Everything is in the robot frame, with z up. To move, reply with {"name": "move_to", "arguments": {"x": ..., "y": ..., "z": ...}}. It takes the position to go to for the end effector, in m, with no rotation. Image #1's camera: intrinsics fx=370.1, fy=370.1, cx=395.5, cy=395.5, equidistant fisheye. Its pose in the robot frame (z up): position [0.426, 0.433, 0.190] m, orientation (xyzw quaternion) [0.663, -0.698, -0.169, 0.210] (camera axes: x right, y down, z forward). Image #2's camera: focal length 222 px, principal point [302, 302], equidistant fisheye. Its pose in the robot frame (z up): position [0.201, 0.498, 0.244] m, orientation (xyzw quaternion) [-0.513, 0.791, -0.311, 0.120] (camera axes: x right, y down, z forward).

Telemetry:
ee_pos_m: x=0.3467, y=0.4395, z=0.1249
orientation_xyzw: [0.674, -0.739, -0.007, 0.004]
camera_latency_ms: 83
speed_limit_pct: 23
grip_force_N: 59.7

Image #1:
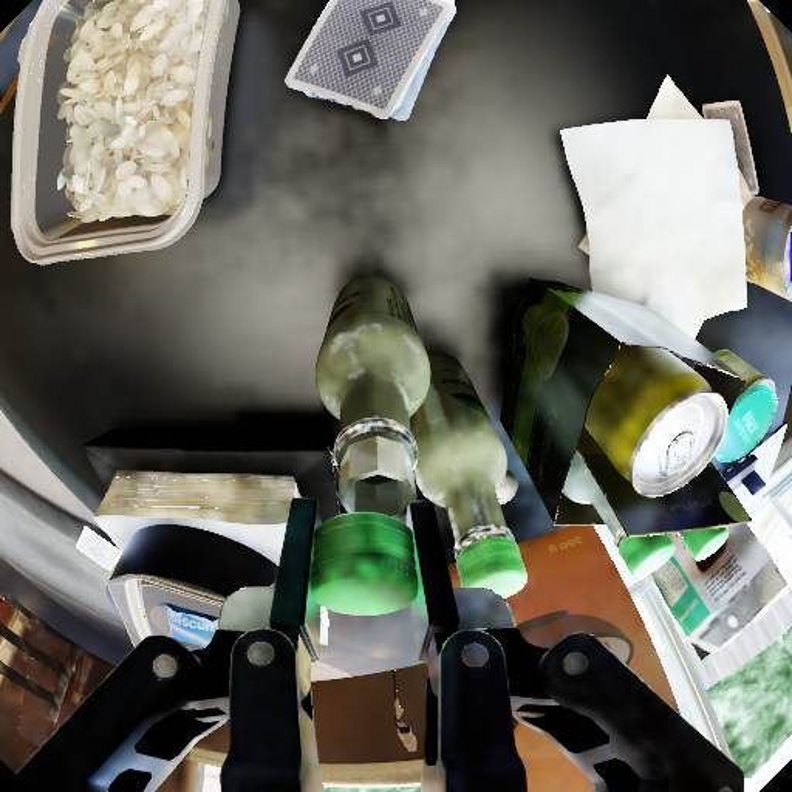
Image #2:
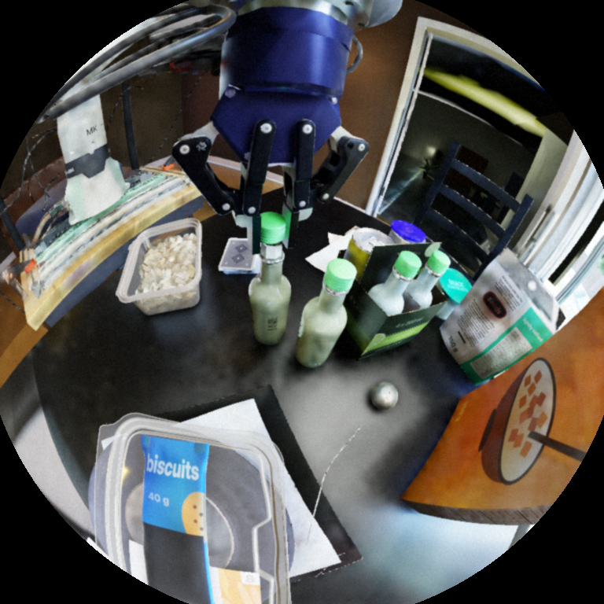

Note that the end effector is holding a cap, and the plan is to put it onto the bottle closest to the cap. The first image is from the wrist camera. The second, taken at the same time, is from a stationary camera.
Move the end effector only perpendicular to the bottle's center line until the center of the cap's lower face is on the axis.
{"name": "move_to", "arguments": {"x": 0.3509, "y": 0.4352, "z": 0.1249}}
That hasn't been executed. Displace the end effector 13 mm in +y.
{"name": "move_to", "arguments": {"x": 0.3467, "y": 0.4525, "z": 0.1249}}
